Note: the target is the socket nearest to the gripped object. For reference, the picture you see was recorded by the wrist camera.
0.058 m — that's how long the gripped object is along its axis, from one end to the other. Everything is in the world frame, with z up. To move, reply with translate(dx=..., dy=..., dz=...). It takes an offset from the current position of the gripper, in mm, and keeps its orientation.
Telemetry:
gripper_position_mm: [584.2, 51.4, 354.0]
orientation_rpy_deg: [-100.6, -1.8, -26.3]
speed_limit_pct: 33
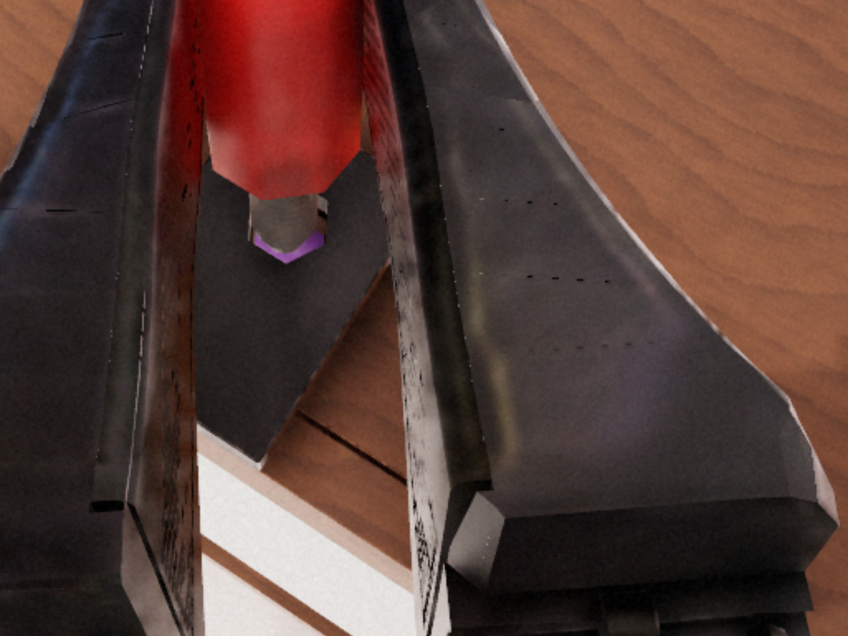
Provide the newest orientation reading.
[-100.6, -1.8, -26.3]
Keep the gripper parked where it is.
translate(dx=0.0, dy=0.0, dz=0.0)
